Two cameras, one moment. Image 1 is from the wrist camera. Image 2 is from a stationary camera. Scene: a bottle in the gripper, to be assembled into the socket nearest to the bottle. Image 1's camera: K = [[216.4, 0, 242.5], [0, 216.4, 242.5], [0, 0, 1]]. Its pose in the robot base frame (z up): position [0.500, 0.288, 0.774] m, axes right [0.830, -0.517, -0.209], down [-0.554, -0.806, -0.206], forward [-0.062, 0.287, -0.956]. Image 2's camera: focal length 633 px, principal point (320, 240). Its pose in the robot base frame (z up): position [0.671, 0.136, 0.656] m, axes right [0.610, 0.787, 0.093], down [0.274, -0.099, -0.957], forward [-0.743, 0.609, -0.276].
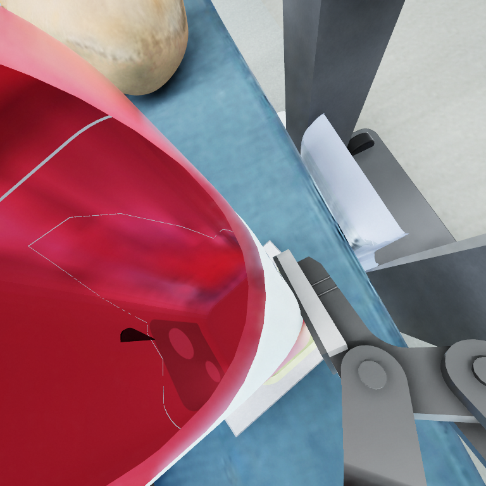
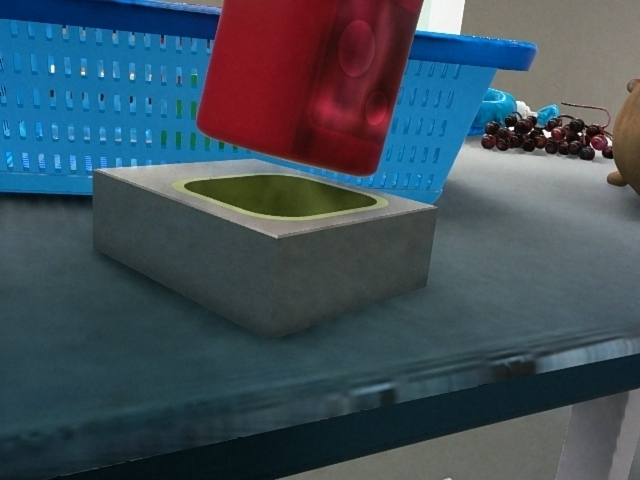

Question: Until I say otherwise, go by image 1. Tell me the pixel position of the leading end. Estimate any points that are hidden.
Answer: (255, 323)
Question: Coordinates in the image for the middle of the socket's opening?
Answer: (265, 321)
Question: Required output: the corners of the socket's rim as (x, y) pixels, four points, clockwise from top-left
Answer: (209, 315), (268, 262), (328, 328), (262, 387)
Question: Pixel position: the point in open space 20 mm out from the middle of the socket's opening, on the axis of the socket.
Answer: (261, 326)
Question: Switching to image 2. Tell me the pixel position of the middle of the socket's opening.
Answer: (281, 192)
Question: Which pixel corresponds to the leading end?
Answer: (284, 157)
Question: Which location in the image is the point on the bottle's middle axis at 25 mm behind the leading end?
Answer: (300, 94)
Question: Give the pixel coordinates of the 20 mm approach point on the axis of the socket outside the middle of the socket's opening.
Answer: (285, 142)
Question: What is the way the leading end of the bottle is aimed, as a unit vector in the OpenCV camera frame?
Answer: [-0.25, 0.96, 0.14]
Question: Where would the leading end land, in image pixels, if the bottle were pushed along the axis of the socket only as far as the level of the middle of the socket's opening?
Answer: (282, 190)
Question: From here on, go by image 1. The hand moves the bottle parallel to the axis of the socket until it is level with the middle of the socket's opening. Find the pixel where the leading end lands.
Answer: (258, 320)
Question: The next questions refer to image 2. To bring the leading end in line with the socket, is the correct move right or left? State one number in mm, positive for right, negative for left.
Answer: -0.3
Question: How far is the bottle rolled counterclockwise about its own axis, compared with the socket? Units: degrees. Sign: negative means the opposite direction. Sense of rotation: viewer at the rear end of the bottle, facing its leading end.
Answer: -0.4
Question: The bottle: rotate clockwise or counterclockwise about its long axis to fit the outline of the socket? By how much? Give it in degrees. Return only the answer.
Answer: 0.4° counterclockwise
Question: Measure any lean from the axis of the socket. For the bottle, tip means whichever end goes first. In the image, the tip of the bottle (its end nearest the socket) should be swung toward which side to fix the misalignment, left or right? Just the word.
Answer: right
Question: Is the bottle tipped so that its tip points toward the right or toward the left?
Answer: Its tip points toward the left.
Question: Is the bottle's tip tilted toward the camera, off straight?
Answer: Yes.
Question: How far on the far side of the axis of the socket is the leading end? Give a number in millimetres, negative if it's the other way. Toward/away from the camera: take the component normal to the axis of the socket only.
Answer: 5.0
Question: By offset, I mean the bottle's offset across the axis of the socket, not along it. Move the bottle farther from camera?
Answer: No
